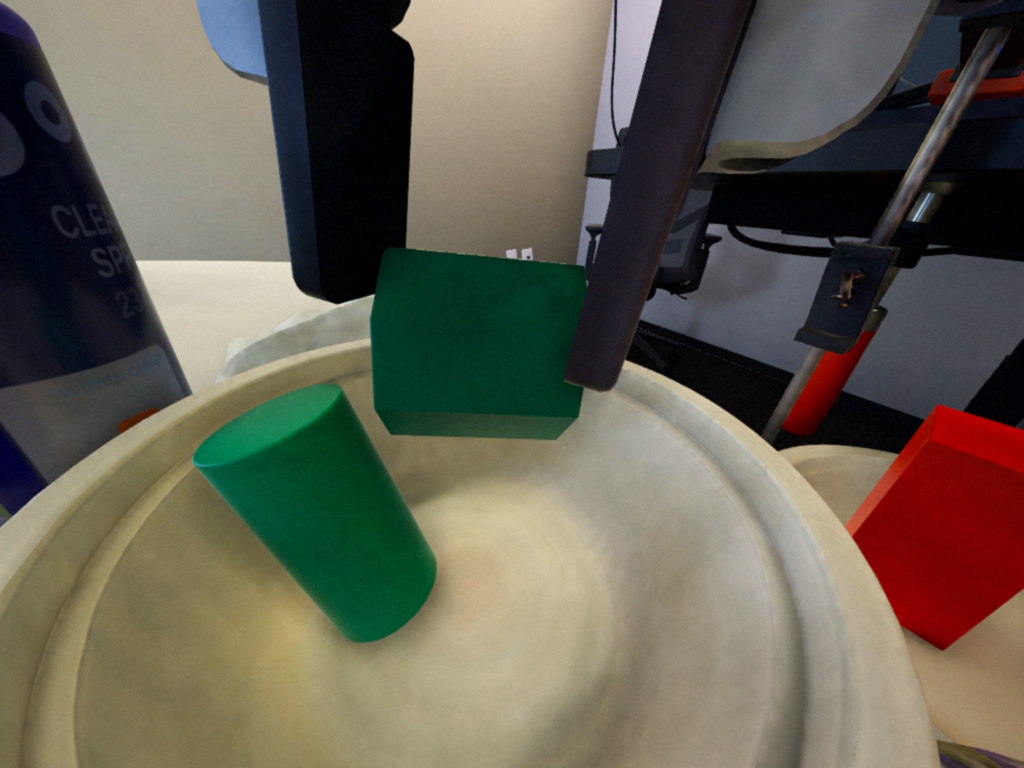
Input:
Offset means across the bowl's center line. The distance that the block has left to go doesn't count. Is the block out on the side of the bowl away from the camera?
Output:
Yes
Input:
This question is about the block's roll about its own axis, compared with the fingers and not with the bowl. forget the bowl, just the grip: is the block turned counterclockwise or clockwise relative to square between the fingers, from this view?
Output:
counterclockwise
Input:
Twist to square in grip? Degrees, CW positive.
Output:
+24°
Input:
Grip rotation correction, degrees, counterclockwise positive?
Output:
-24°
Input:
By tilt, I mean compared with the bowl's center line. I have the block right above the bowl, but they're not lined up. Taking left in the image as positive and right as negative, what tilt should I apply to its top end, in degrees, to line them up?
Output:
3°
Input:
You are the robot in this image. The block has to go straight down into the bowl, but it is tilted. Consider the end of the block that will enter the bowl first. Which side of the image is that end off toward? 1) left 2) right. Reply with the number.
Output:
1
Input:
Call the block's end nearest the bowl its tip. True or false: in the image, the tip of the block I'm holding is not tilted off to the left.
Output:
False
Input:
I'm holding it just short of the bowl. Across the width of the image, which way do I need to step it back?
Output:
To the left.
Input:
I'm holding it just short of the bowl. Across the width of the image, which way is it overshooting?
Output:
To the right.
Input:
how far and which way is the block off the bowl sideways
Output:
2.5 mm right
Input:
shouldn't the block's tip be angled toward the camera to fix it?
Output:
no
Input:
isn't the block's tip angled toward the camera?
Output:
yes
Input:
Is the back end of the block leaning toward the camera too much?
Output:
No
